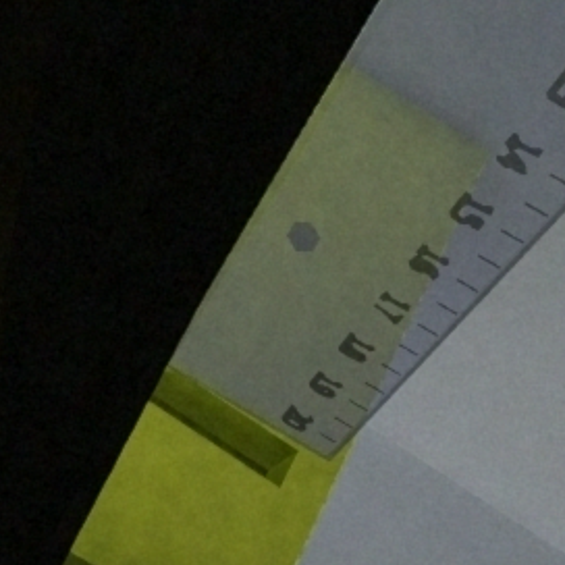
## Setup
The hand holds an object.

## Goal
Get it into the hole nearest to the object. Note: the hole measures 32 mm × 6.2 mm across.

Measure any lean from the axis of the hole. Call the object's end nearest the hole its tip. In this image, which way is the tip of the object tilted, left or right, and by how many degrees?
Left, 7 degrees
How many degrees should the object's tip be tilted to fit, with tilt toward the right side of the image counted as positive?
7°
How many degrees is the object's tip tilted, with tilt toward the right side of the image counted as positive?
-7°
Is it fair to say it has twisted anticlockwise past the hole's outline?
Yes
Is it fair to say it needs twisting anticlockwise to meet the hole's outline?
No
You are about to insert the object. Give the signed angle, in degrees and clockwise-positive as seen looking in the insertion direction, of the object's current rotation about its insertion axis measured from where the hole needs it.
-3°
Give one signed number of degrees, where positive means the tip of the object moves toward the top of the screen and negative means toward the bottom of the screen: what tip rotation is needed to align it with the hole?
14
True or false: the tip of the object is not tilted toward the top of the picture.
True
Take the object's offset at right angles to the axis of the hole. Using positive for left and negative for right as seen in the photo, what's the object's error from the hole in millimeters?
-3.6 mm
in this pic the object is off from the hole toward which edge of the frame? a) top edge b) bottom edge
b
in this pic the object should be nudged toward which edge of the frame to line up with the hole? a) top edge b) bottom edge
a
